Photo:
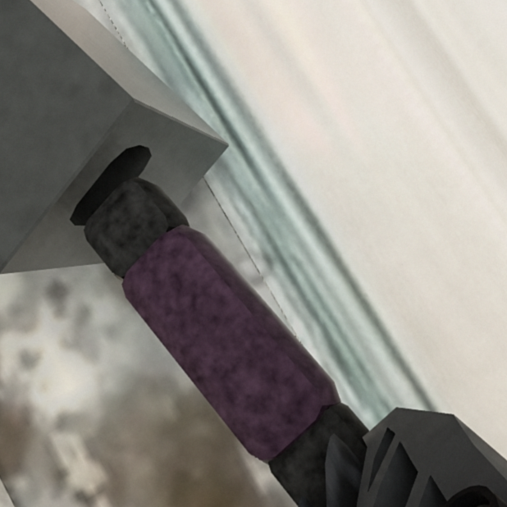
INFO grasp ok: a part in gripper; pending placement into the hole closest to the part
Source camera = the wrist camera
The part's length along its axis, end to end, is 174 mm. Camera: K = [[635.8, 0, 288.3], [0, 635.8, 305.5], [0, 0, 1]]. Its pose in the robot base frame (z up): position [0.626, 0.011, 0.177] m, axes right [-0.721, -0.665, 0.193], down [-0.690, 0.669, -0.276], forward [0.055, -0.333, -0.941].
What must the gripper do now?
Tilt the part's back end 6° toward the top of the picture and 11° away from the viewer, pivoting on its leading end. Shift the part 2.0 mm toward the top of the picture and 2.7 mm away from the viewer. Then guide it straight in.
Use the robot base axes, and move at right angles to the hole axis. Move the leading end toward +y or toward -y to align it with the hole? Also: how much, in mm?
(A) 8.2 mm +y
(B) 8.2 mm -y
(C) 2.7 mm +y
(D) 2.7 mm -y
D
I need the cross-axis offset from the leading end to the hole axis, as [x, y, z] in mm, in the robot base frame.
[0.0, -2.7, -2.0]
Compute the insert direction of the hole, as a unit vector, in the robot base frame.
[1.00, 0.00, 0.00]
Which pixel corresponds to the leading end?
(114, 202)
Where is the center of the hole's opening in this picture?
(111, 186)
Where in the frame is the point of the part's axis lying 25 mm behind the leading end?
(187, 291)
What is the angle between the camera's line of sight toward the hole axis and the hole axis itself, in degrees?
69
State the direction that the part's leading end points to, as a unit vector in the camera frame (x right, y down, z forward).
[-0.64, -0.73, 0.24]
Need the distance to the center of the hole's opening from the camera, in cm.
14.0 cm
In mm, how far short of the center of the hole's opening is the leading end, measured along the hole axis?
3.8 mm
